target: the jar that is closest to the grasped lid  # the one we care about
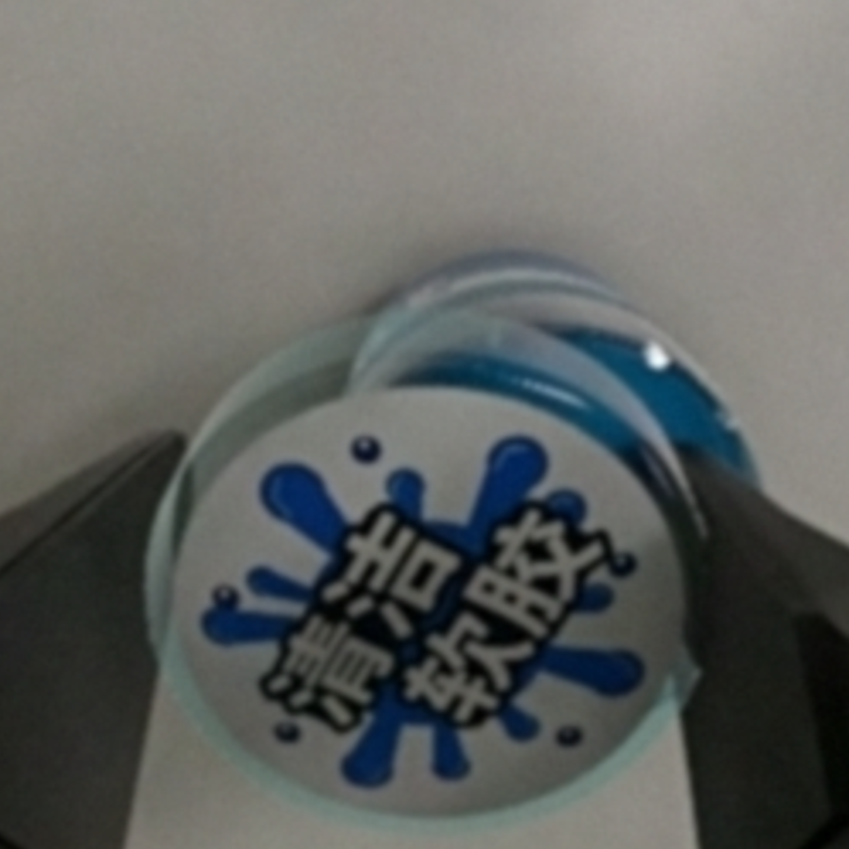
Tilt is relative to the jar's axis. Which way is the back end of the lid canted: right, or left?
It's canted left.

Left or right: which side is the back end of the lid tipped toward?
Left

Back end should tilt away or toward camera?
toward

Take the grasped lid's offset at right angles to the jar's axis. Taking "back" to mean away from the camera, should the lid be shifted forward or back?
back

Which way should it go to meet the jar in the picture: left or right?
Right

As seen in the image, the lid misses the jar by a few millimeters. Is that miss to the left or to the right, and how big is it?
To the left, 15.3 mm

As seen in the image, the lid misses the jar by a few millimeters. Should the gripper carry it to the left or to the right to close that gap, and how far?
To the right, 15.3 mm
